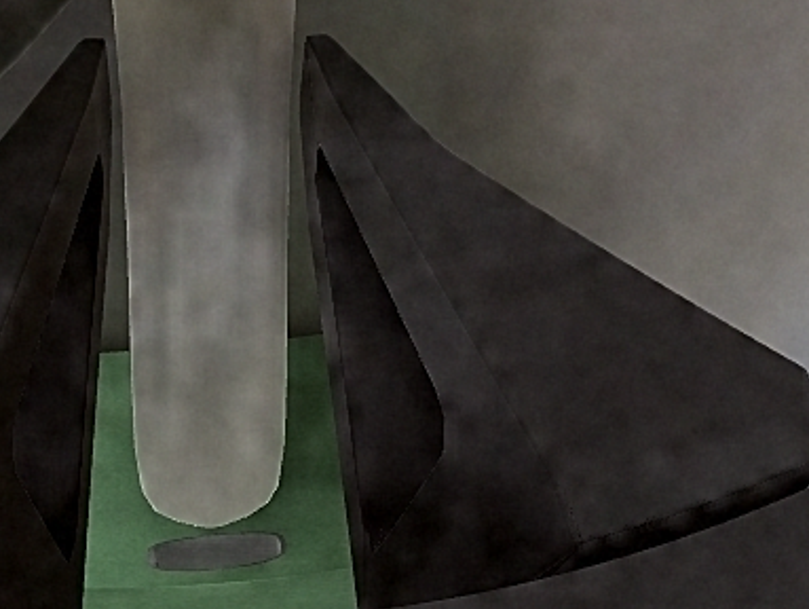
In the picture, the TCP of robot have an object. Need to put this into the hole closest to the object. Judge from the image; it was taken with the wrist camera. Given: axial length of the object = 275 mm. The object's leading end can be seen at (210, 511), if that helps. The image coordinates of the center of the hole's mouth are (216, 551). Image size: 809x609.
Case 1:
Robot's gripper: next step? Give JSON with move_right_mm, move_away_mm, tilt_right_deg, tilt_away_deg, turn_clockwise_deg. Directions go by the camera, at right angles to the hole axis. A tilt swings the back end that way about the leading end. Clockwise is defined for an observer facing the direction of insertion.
{"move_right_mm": 0.2, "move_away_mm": 0.2, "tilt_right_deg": -3, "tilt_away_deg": 1, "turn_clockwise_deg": 0}
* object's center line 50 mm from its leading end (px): (209, 358)
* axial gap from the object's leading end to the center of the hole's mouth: 18.3 mm
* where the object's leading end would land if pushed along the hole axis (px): (215, 552)
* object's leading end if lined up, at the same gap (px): (211, 510)
